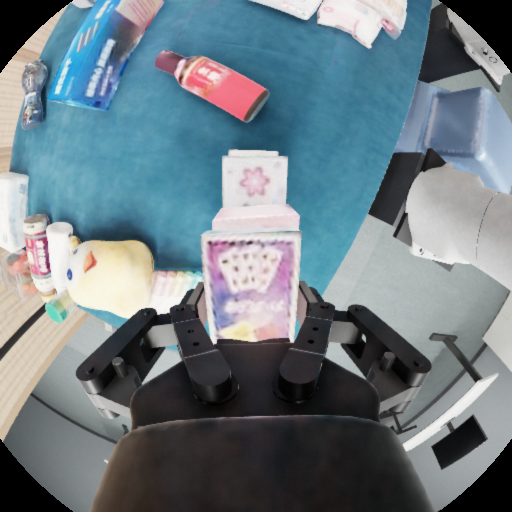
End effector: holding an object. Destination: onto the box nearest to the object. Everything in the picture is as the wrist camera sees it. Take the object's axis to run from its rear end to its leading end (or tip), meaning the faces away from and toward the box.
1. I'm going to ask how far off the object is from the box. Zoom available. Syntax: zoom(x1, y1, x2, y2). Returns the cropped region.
zoom(150, 190, 360, 400)
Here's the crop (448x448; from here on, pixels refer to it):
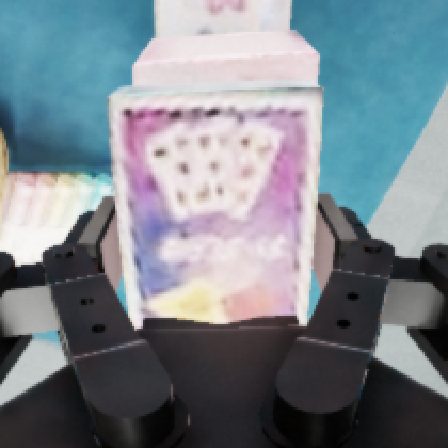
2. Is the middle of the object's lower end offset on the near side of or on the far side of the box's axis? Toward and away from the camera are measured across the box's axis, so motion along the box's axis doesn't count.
Far side
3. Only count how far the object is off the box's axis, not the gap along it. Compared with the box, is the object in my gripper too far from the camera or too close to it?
It's too far from the camera.
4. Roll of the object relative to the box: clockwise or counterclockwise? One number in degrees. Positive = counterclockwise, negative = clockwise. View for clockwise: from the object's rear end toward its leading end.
0
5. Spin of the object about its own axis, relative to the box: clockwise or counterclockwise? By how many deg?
0°
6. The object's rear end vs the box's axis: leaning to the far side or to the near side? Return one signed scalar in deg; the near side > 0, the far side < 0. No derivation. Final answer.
8
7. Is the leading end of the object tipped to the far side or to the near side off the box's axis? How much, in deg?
Far side, 8°
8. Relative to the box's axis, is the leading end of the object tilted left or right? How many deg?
0°
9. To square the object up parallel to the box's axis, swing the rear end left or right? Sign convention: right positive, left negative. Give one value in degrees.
0
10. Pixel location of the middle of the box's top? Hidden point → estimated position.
[221, 184]
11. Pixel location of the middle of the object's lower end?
[215, 216]
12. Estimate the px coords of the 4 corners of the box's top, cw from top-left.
[121, 54], [321, 53], [299, 283], [143, 285]
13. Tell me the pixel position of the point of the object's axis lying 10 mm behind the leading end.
[216, 229]
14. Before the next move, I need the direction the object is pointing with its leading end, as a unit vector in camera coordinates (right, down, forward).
[-0.03, -0.26, 0.96]
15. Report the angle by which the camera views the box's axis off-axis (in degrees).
28°
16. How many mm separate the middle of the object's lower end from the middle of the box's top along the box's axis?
18 mm
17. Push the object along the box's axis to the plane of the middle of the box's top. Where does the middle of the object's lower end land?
[215, 191]
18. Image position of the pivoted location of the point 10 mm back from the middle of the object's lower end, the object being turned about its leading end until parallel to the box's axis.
[216, 232]
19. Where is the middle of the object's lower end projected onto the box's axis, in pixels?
[222, 208]
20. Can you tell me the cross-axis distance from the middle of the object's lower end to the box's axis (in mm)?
4 mm
